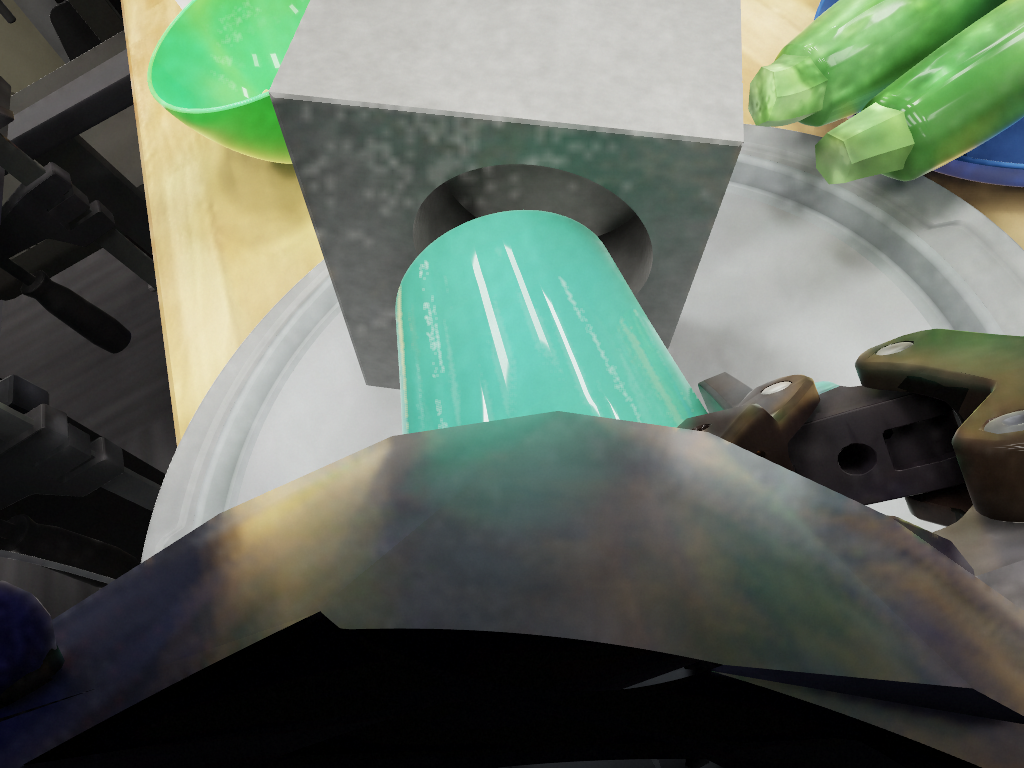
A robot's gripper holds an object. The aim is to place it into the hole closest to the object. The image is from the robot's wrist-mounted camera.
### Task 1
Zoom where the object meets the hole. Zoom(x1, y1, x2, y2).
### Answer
zoom(260, 30, 700, 470)
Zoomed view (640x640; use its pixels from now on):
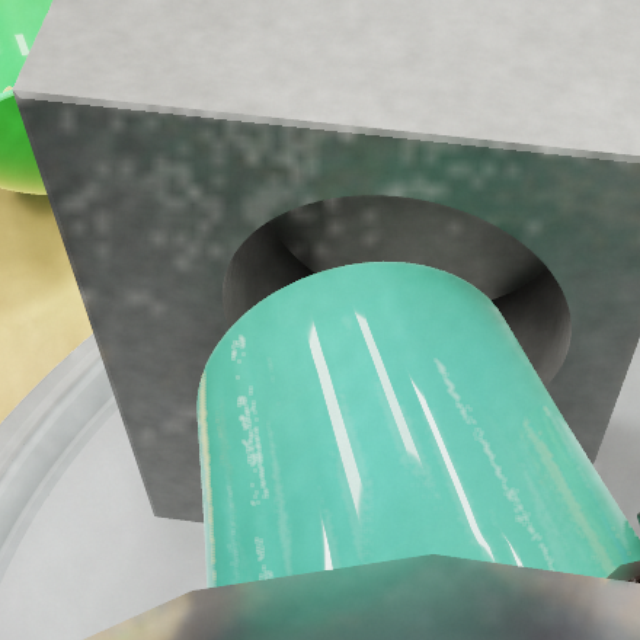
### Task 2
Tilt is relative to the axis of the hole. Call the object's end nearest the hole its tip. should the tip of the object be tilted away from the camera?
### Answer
no
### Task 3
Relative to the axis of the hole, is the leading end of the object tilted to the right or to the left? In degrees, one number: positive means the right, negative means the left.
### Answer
-20
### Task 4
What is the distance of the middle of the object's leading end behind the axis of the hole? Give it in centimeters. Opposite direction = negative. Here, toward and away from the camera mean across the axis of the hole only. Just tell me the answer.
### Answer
0.14
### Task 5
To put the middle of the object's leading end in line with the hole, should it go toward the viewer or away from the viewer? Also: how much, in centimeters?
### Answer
0.14 cm toward
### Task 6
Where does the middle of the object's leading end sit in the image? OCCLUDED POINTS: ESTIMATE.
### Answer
x=353, y=372
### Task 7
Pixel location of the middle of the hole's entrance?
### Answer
x=394, y=328
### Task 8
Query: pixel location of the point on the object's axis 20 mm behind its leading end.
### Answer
x=378, y=455
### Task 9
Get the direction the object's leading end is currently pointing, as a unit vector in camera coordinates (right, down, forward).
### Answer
[-0.22, -0.80, 0.56]
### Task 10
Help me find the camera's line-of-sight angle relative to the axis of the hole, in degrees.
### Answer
51
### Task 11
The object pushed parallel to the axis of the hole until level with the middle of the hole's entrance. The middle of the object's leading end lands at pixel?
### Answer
x=362, y=327
